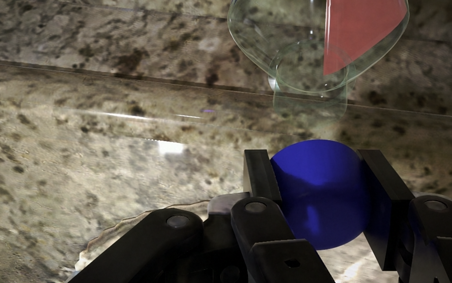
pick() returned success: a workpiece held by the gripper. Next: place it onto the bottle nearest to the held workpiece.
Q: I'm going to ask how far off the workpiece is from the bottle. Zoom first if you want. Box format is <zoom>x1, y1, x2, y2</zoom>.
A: <zoom>172, 3, 452, 283</zoom>
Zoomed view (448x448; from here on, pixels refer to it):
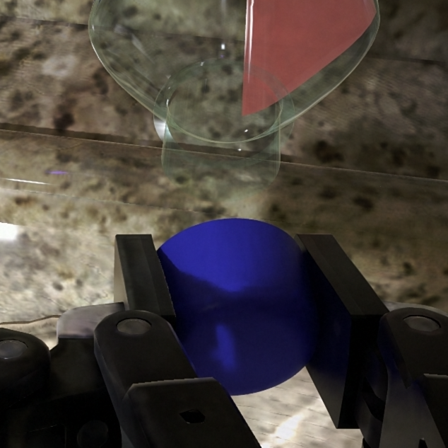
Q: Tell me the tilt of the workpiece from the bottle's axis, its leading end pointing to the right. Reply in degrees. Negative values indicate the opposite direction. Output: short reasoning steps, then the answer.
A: Leading end at x=223, y=274
20 mm back along its center line: x=239, y=356
If it were straight, that would be at x=218, y=360
The difference has a component of 20.3 px to the right
At about 5.61 px/mm, that's 20.3 / 5.61 = 3.6 mm
Its back end leans asin(3.6 / 20) = 10° that way, so its leading end points to the left
So: -10
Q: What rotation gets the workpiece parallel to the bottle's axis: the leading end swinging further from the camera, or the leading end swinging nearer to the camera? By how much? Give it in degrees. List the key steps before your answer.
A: Leading end at x=223, y=274
20 mm back along its center line: x=239, y=356
If it were straight, that would be at x=218, y=360
The difference has a component of 4.6 px nearer to the camera
At about 3.02 px/mm, that's 4.6 / 3.02 = 1.5 mm
Its back end leans asin(1.5 / 20) = 4° that way, so its leading end points further from the camera
So: nearer, 4°
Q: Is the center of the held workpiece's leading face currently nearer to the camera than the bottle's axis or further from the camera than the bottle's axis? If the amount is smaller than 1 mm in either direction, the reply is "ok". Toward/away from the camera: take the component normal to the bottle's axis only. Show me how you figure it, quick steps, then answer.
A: Leading end at x=223, y=274, bottle at x=220, y=161
Gap along the axis ≈ 28.2 mm
Pushed straight on, it lands at x=229, y=172
Its miss has a component of 10.6 px further from the camera
Scale that way ≈ 3.28 px/mm
Offset = 10.6 / 3.28 = 3.2 mm
So: further
